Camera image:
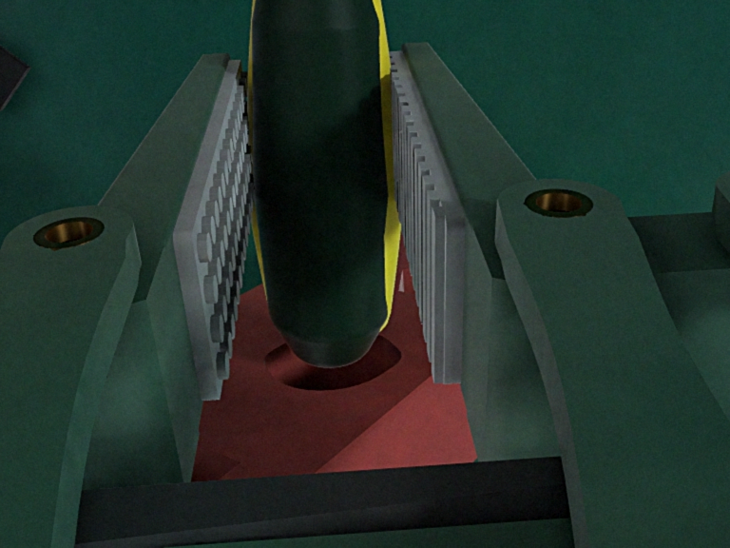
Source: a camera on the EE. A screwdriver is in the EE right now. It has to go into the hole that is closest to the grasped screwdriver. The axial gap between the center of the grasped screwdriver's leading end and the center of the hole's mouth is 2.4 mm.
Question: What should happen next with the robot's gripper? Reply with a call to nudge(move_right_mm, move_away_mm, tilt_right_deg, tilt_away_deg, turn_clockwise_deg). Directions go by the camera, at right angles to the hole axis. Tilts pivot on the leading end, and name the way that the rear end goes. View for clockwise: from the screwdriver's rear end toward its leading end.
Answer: nudge(0.1, 3.2, -4, 4, 0)
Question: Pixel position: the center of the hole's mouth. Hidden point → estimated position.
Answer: (332, 357)
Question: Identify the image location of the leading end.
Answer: (331, 354)
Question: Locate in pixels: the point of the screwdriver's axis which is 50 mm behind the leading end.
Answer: (321, 100)
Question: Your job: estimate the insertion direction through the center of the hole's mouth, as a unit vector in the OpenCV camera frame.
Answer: [0.08, 0.92, 0.38]
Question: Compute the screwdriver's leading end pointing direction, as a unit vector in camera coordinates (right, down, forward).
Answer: [0.01, 0.90, 0.44]
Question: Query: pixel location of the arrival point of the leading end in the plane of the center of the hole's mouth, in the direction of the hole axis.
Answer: (332, 365)
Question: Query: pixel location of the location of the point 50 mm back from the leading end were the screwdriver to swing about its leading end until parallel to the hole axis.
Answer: (302, 97)
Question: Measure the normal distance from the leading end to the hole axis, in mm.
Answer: 3 mm
